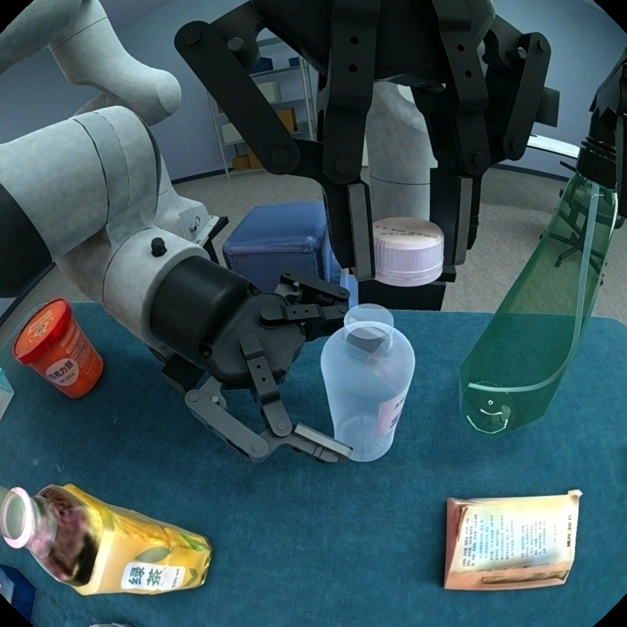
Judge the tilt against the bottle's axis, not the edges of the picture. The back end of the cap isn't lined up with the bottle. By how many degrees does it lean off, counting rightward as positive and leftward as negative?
-3°

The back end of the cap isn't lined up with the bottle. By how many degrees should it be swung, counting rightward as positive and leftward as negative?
+3°

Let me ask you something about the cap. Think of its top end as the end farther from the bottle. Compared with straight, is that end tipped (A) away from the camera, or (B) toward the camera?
A

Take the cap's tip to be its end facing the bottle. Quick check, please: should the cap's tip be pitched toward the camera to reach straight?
No

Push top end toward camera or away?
toward

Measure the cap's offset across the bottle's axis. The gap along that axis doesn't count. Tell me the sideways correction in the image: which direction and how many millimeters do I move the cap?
Left, 14.8 mm

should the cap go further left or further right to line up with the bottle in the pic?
further left
